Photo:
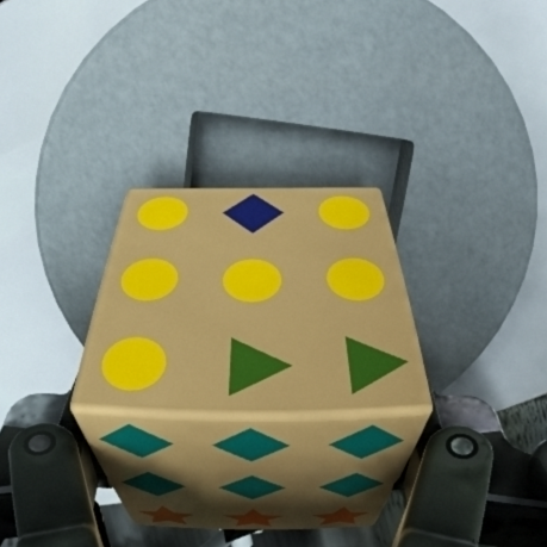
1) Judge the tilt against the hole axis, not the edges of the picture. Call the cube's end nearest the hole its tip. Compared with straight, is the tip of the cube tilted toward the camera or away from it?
The tip is tilted 24° toward the camera.

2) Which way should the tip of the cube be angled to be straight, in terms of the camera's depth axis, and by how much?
Away from the camera, 24°

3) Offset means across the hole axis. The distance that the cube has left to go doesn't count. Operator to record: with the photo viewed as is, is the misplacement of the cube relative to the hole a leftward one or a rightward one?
Leftward

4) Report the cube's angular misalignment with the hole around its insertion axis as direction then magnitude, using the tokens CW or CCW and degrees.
CCW 8

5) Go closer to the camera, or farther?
Closer.

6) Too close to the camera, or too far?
Too far.

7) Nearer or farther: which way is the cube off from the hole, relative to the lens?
Farther
